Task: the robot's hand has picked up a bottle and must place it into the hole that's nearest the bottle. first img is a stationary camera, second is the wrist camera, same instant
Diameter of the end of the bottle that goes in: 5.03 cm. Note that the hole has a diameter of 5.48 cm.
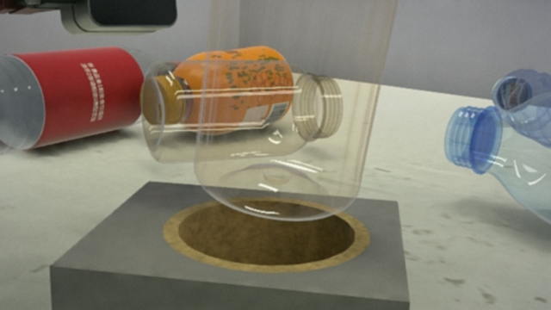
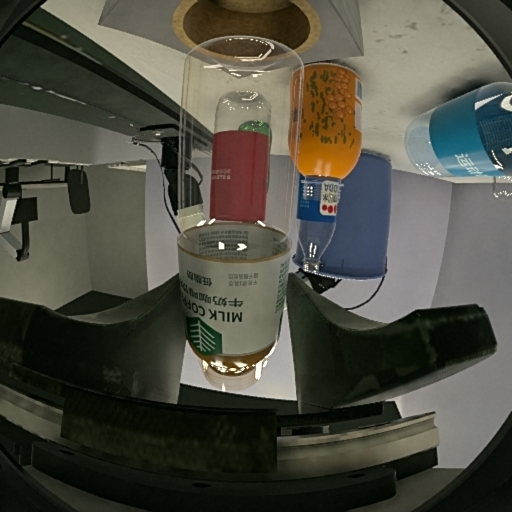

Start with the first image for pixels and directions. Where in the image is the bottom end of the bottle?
[274, 191]
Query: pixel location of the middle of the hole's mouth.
[266, 229]
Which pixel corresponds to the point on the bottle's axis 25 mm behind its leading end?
[286, 113]
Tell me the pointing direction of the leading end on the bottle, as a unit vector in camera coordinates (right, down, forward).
[-0.14, 0.93, 0.35]
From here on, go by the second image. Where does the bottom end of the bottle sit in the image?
[244, 54]
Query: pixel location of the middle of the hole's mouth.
[246, 29]
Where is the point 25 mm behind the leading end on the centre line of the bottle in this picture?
[241, 106]
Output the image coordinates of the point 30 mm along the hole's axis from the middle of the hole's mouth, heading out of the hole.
[241, 85]
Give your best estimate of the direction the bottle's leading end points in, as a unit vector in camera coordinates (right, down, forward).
[0.06, -0.92, -0.38]
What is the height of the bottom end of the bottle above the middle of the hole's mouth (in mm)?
12.9
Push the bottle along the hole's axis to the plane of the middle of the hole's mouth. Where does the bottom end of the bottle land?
[246, 32]
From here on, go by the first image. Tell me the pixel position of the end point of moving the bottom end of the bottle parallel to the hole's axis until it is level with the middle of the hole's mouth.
[272, 230]
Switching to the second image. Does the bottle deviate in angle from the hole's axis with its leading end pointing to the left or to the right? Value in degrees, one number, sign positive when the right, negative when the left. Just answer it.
-1
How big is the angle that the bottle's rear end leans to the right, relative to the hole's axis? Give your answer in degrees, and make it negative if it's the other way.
+1
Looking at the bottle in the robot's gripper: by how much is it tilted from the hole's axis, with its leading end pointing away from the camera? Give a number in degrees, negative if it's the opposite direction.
-9
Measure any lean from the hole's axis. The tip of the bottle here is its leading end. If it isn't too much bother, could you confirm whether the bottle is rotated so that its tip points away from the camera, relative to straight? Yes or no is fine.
No
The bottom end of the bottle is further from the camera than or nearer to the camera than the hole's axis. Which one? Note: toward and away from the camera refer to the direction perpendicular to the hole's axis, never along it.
Further
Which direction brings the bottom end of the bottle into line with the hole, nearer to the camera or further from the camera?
Nearer
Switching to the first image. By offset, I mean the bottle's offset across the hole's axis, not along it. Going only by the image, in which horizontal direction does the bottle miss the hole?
Rightward
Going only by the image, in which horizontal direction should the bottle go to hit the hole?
Leftward
